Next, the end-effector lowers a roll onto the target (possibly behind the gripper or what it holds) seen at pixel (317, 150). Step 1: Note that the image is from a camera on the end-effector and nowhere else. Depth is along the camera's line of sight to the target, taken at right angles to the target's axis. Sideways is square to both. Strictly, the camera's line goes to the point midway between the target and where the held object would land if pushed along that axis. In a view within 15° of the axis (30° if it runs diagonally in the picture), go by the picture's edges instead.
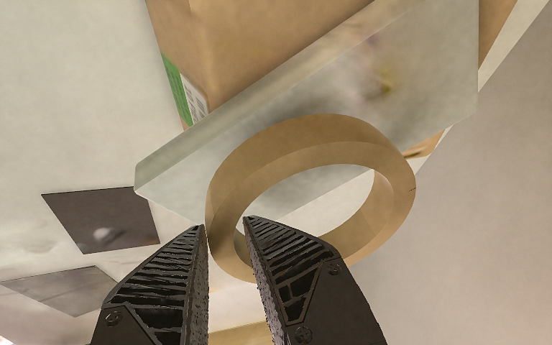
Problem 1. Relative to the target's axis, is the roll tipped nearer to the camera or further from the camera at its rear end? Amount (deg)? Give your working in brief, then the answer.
If it were straight, the roll would be seen about 57° from end-on
It's seen about 50° from end-on
Its rear end leans 57 - 50 = 7° nearer to the camera, so its leading end points further from the camera
Answer: Nearer, 7°
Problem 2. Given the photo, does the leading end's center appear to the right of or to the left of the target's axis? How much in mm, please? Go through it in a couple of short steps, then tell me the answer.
Leading end at (303, 197), target at (317, 150)
Gap along the axis ≈ 25.6 mm
Pushed straight on, it lands at (289, 161)
Its miss has a component of 30.0 px to the left
Scale that way ≈ 1.81 px/mm
Offset = 30.0 / 1.81 = 16.6 mm
Answer: Left, 16.6 mm
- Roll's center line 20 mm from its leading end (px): (316, 228)
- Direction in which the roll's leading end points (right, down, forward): [-0.23, -0.65, 0.72]
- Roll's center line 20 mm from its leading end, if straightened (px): (316, 231)
